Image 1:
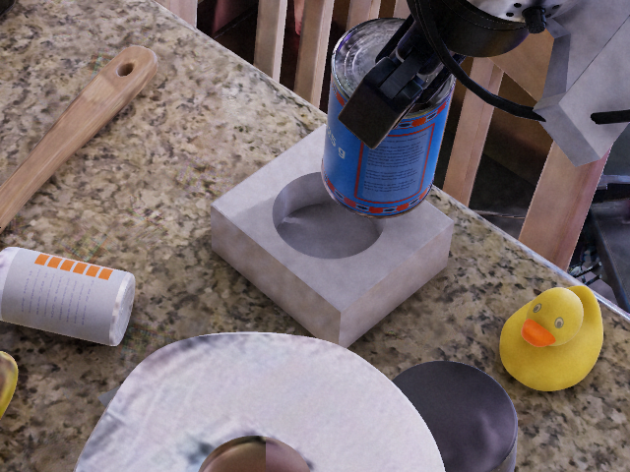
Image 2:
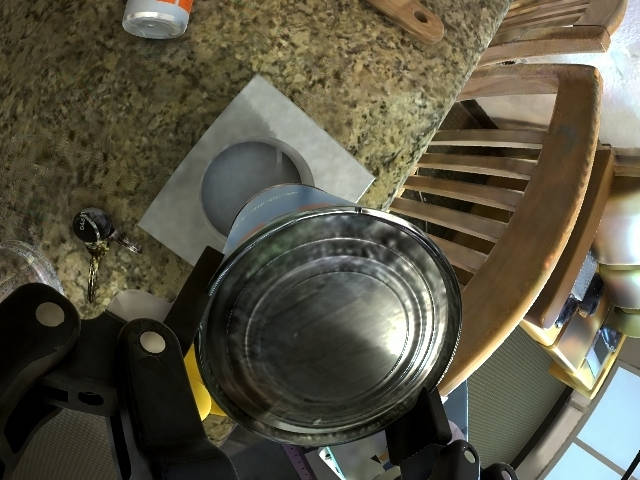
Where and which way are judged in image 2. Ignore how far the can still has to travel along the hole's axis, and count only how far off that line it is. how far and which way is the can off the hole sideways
15.4 mm right

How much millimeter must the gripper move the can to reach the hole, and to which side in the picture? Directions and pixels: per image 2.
15.4 mm to the left

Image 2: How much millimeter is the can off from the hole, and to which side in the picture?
15.4 mm to the right

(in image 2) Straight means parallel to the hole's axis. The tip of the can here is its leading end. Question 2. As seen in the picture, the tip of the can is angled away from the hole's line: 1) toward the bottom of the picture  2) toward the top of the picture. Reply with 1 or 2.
2

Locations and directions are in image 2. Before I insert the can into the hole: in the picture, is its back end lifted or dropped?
Dropped

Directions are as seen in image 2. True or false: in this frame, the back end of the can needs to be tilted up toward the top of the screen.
True

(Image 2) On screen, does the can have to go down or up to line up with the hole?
Up

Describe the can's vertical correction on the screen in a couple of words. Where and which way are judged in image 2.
Move it up

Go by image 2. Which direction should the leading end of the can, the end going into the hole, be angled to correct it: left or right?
left

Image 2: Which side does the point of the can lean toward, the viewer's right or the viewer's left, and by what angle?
The viewer's right, 6.8°
